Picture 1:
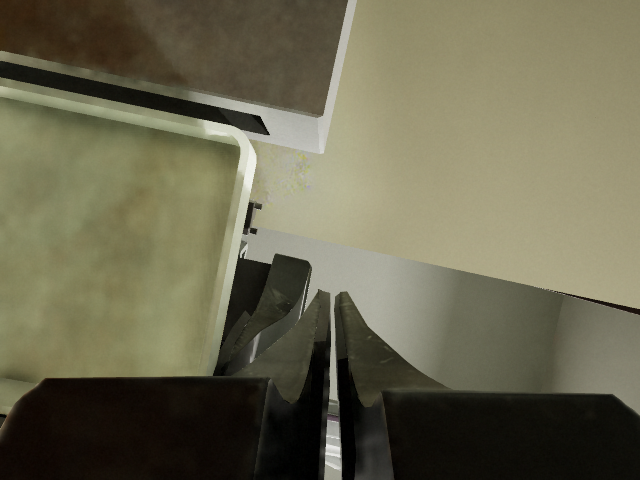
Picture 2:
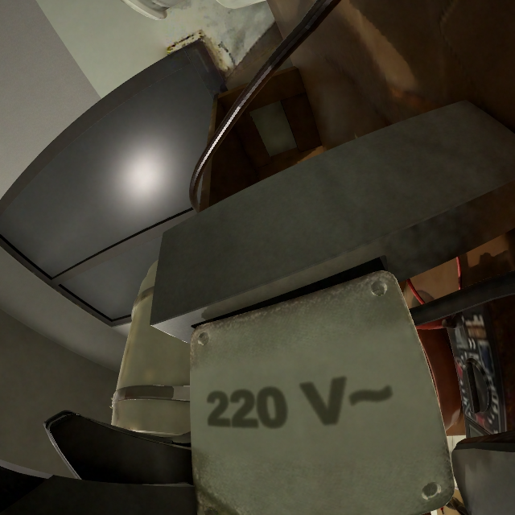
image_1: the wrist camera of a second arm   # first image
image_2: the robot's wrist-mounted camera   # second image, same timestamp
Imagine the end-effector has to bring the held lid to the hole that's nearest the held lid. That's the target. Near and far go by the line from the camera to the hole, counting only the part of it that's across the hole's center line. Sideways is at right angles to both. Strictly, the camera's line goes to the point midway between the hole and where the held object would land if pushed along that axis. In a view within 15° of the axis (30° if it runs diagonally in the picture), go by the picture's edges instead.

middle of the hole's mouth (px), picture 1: (107, 93)
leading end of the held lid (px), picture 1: (105, 106)
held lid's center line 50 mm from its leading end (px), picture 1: (68, 294)
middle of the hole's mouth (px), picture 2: (286, 305)
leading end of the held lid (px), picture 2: (288, 308)
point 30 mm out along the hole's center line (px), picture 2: (300, 379)
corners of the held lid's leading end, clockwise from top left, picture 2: (193, 325), (386, 266), (386, 286), (213, 337)
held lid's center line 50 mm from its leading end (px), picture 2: (309, 444)
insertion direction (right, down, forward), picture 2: [-0.10, -0.77, 0.63]
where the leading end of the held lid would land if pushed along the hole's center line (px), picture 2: (287, 302)
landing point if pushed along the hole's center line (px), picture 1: (107, 95)
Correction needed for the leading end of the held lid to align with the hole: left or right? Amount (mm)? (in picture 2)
left, 0.5 mm
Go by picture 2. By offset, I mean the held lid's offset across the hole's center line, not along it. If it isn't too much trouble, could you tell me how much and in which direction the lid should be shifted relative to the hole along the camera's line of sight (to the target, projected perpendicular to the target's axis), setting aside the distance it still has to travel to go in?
2.4 mm away from the camera
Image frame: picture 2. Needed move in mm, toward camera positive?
-2.4 mm
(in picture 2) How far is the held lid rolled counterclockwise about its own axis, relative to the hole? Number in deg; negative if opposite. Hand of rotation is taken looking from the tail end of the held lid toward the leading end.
-3
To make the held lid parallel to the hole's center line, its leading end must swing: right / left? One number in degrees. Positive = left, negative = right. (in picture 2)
1
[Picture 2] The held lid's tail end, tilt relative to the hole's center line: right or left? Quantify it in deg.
left, 1°
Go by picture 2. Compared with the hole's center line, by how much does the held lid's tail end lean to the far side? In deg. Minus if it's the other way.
0
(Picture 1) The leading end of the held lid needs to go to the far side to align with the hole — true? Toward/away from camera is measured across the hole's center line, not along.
no
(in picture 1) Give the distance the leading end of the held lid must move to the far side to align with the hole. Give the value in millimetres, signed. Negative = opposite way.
-2.4
